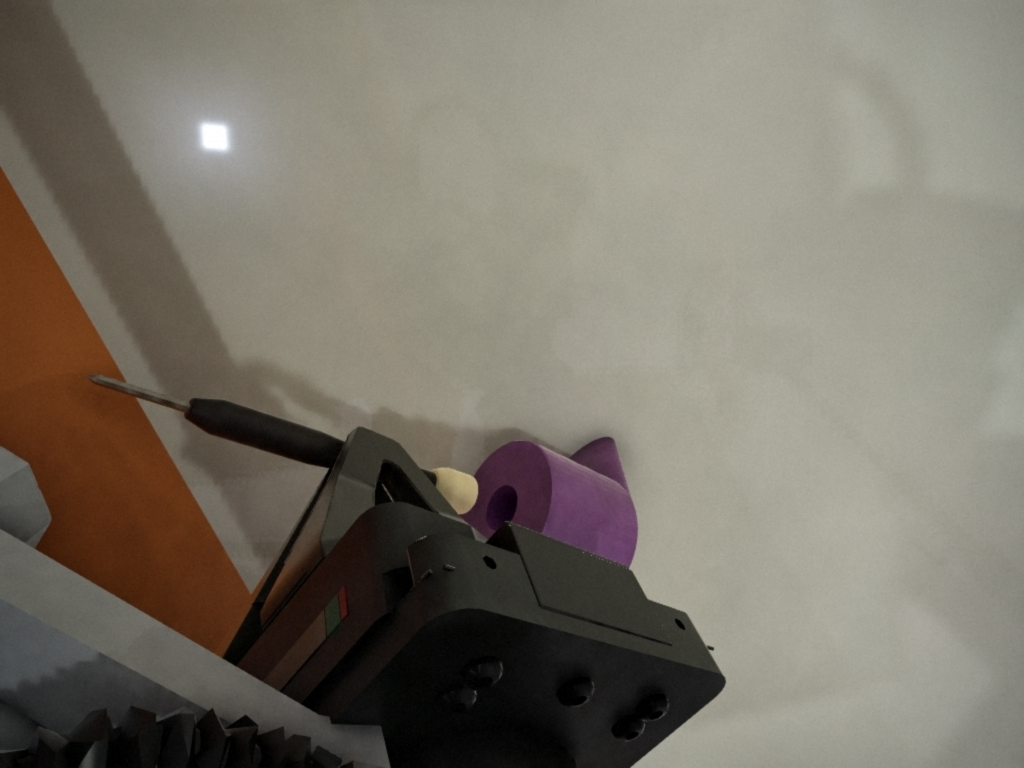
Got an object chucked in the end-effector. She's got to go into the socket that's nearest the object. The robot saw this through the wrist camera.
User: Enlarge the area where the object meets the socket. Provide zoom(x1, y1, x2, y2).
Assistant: zoom(390, 460, 530, 600)
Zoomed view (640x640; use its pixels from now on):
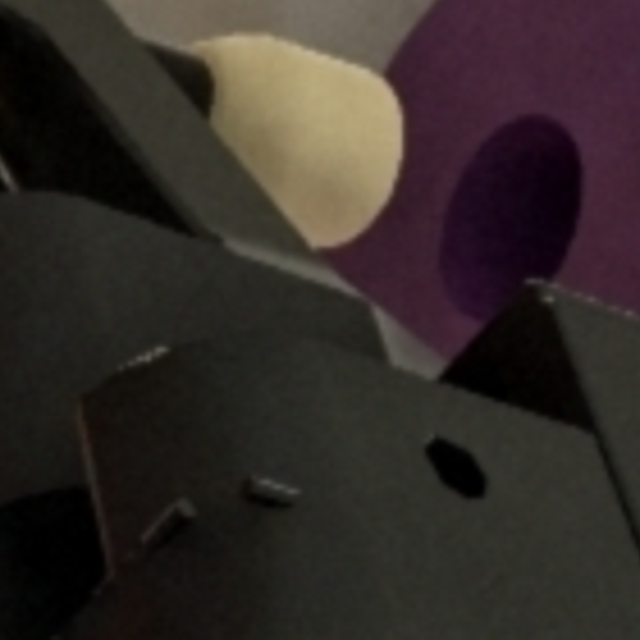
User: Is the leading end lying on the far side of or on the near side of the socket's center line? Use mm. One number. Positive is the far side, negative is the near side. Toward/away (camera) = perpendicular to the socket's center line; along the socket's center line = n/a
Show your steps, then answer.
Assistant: Leading end at [354, 162], socket at [510, 218]
Gap along the axis ≈ 14.6 mm
Pushed straight in, it lands at [509, 222]
Its miss has a component of 1.2 px to the near side
Scale that way ≈ 8.13 px/mm
Offset = 1.2 / 8.13 = 0.1 mm
Final answer: -0.1
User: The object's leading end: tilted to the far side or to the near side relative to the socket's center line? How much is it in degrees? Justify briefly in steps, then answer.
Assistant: If it were straight, the object would be seen about 57° from end-on
It's seen about 51° from end-on
Its back end leans 57 - 51 = 6° to the near side, so its leading end points to the far side
Final answer: Far side, 6°
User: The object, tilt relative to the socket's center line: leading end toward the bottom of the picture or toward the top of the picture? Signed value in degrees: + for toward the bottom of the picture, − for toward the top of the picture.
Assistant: -3
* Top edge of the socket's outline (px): [548, 115]
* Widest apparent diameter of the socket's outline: 219 px
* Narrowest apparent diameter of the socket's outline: 128 px
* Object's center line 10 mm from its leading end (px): [246, 128]
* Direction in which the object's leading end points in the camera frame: [0.70, 0.34, 0.62]
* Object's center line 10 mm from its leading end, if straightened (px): [241, 118]
